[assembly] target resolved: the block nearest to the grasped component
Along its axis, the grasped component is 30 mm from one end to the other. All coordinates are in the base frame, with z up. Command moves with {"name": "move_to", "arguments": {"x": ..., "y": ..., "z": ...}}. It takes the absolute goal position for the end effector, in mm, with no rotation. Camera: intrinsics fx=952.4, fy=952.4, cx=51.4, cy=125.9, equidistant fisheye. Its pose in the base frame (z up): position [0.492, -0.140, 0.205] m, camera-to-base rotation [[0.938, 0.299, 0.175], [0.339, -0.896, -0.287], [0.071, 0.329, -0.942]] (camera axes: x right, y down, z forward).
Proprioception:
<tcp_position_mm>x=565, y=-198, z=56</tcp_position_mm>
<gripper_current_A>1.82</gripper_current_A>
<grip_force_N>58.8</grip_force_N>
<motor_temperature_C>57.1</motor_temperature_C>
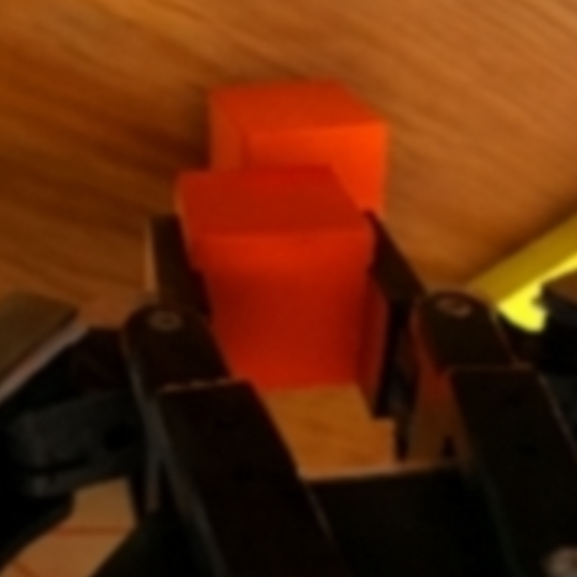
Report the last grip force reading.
58.8 N
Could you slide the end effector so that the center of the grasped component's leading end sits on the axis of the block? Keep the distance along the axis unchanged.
{"name": "move_to", "arguments": {"x": 575, "y": -188, "z": 56}}
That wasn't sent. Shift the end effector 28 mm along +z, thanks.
{"name": "move_to", "arguments": {"x": 565, "y": -198, "z": 84}}
